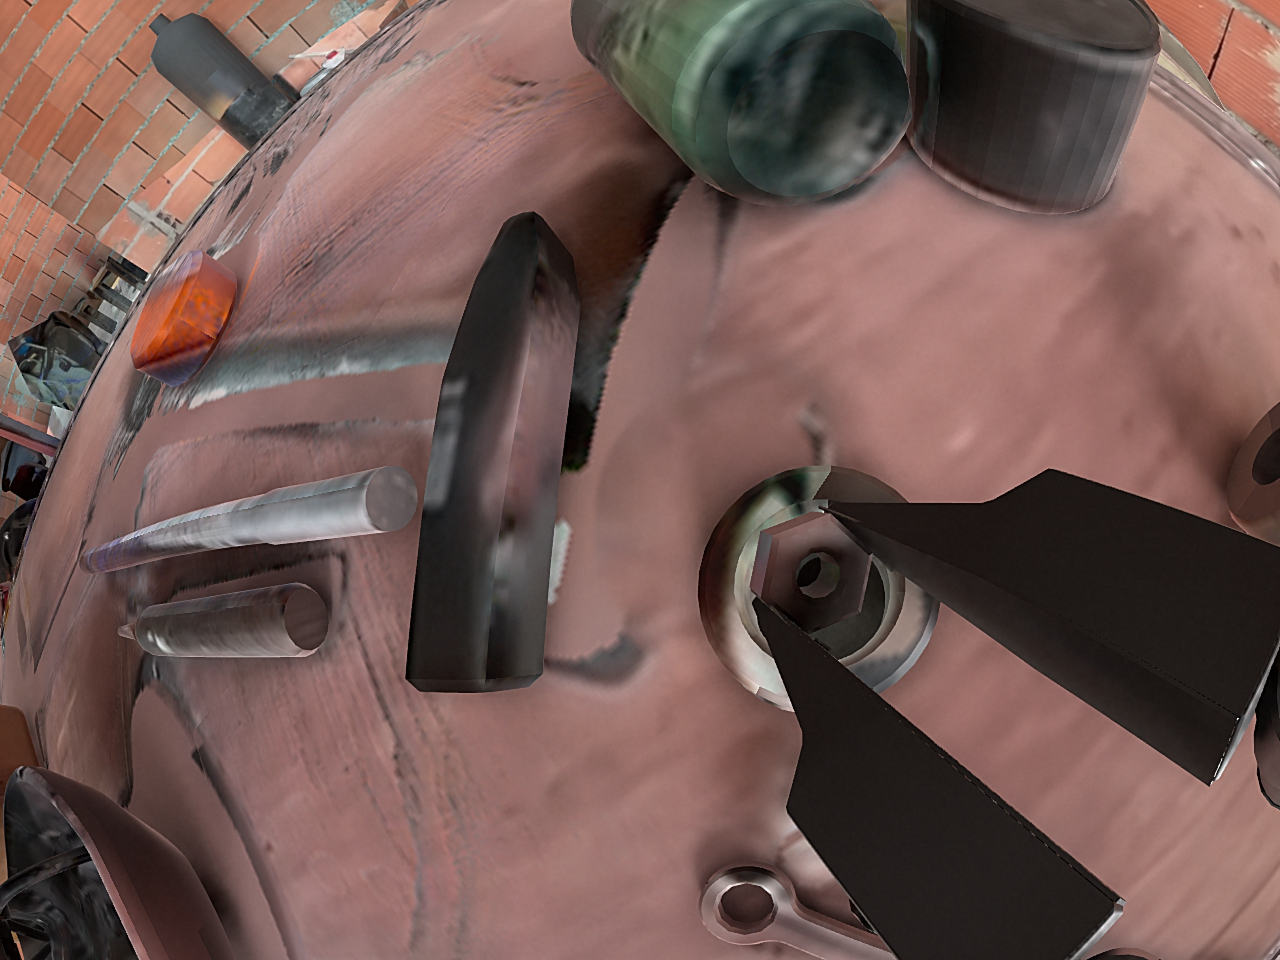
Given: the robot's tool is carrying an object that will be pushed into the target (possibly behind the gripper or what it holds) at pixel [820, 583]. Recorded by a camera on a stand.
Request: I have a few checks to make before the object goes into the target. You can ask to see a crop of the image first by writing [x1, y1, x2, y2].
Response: [600, 370, 1010, 780]
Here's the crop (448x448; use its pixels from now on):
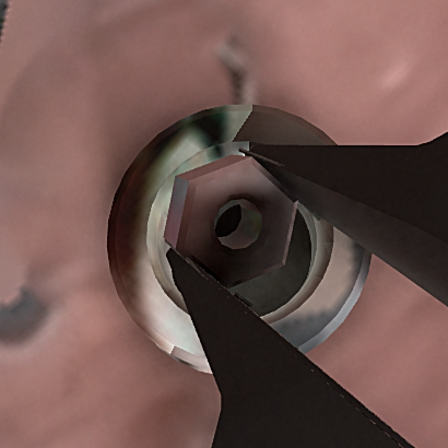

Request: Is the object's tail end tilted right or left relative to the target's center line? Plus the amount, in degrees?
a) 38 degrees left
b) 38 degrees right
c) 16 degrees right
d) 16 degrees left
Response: c

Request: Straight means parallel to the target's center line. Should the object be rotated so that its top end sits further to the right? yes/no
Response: no

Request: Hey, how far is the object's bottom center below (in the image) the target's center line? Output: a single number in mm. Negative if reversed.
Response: -2.4

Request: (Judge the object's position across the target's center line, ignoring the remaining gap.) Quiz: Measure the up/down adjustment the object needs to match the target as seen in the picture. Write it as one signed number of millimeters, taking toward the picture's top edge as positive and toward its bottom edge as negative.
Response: -2.4 mm

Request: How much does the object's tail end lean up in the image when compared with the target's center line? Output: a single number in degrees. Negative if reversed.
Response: -16

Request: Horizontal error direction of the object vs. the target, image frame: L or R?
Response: L

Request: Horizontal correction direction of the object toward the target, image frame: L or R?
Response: R

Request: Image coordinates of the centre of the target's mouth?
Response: (240, 233)

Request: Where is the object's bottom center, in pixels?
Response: (218, 214)

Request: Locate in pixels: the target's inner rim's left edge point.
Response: (149, 239)

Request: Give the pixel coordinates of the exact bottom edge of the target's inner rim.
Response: (244, 326)

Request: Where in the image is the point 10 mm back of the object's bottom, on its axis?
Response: (240, 225)

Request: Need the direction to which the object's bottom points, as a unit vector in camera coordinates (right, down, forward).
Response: [0.03, 0.03, 1.00]

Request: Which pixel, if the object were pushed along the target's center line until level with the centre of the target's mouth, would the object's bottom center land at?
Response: (219, 218)
